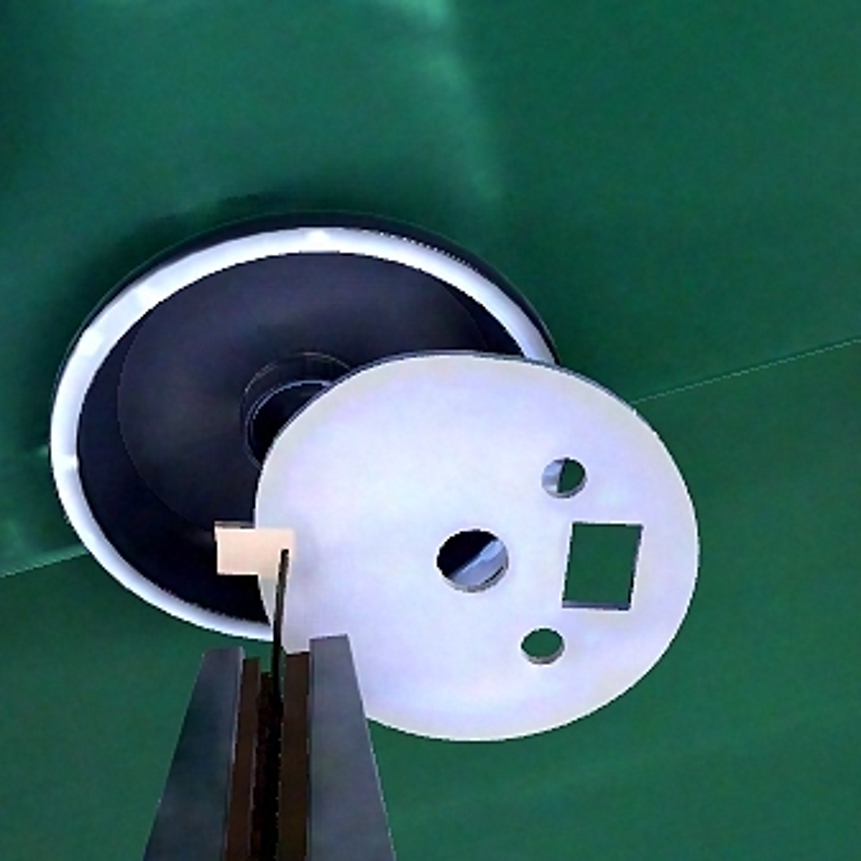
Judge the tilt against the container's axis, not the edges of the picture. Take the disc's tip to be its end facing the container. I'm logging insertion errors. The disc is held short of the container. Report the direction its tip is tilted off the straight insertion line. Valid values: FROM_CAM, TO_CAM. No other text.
FROM_CAM
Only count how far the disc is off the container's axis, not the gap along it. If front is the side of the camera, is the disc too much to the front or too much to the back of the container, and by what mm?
Too much to the back, 7 mm.
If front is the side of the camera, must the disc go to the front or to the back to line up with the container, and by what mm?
To the front, 7 mm.
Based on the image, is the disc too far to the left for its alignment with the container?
No
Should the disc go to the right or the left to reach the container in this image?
The left
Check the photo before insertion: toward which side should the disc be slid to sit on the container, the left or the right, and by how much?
The left, 16 mm
